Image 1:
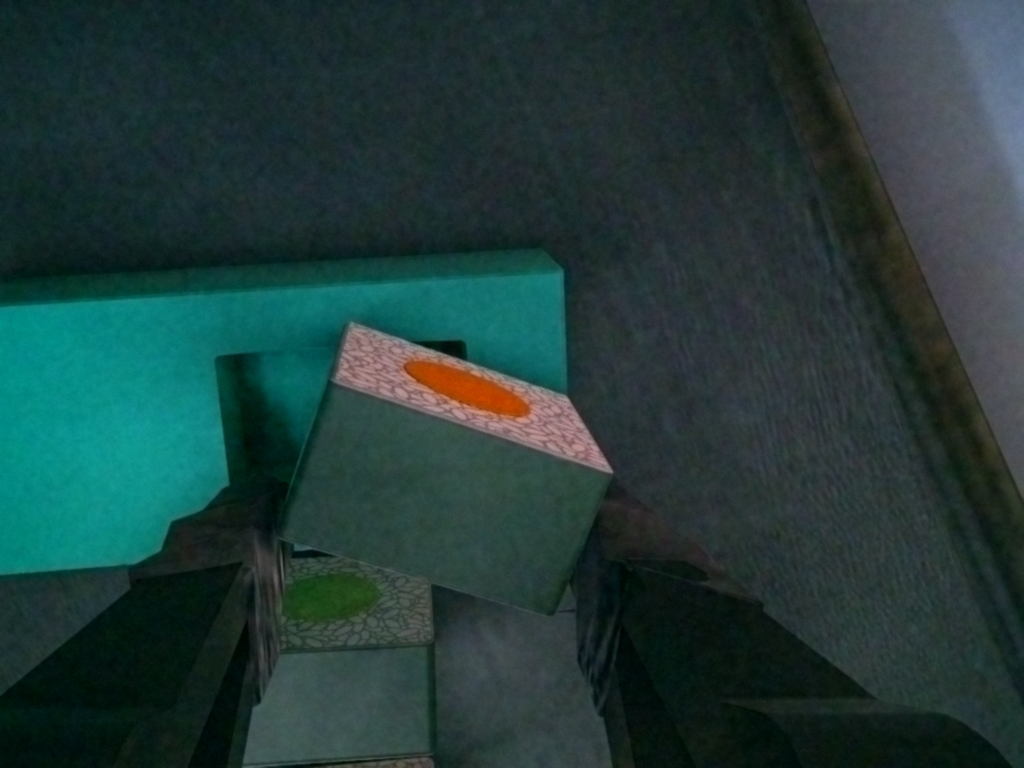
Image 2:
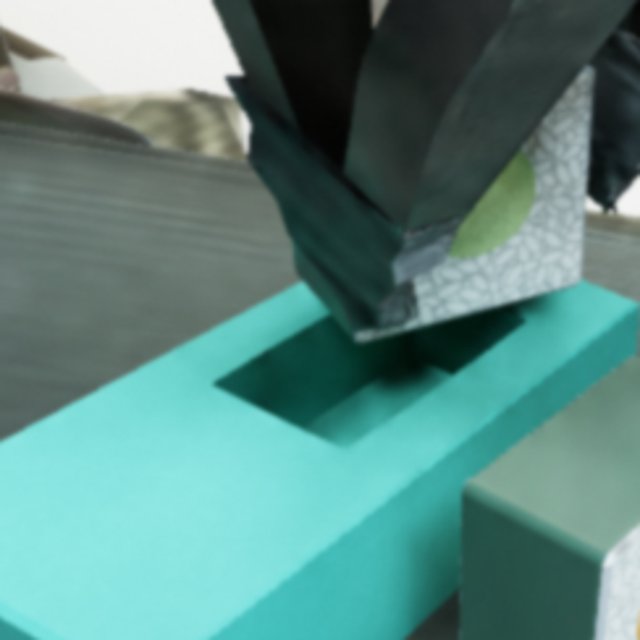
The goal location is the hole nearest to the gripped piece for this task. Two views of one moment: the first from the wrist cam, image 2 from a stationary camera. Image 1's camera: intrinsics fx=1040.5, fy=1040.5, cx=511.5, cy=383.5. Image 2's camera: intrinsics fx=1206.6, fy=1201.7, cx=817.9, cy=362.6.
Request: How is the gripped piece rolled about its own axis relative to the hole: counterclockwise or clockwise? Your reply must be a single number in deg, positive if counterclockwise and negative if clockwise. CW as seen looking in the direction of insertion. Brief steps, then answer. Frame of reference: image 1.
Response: Across its leading end, its midline runs from [324, 382] to [545, 455]
Matched to the hole, that would run from [318, 428] to [553, 410]
So it's rolled about 23° clockwise
So: -23
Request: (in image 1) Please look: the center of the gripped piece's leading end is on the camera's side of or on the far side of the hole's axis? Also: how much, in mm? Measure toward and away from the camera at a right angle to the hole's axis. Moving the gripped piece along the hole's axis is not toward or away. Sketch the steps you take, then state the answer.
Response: Image 1: leading end at [437, 419], hole at [347, 418]
Image 2: leading end at [442, 281], hole at [380, 350]
Let g be the gap along the axis, d the offset away from image 1's camera, and s the offset to the right in image 1
s ≈ 14.1 mm
In image 1 it looks -2.2 mm out along the axis: 0.29 g + 0.95 d - 0.14 s = -2.2
In image 2 it looks 10.1 mm out along the axis: 0.82 g - 0.44 d + 0.37 s = 10.1
Solving: g = 5.0 mm, d = -1.8 mm
So: camera's side, 1.8 mm
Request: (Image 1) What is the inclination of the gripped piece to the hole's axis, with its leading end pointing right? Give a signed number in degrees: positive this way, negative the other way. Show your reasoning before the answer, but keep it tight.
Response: Leading end at [437, 419]
30 mm back along its center line: [446, 486]
If it were straight, that would be at [444, 485]
The difference has a component of 2.1 px right
At about 7.79 px/mm, that's 2.1 / 7.79 = 0.3 mm
Its tail end leans asin(0.3 / 30) = 1° that way, so its leading end points left
So: -1
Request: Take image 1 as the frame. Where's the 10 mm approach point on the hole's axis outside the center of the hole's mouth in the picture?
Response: [344, 437]
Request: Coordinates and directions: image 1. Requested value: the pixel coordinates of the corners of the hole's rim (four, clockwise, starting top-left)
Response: [213, 354], [465, 337], [474, 479], [231, 498]
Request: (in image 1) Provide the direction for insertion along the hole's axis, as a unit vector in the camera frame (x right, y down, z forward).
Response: [-0.10, -0.25, 0.96]
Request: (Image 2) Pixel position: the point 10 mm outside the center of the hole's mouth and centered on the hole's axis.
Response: [376, 292]
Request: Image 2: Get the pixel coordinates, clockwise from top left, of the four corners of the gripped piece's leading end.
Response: [294, 276], [515, 226], [583, 286], [355, 347]
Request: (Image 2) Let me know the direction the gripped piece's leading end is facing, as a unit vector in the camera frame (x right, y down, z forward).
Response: [-0.17, 0.81, 0.56]
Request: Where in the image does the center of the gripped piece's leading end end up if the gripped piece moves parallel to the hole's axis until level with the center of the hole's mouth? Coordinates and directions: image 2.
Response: [443, 308]
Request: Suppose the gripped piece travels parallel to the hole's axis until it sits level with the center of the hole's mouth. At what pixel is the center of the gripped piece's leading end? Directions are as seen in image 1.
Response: [436, 410]
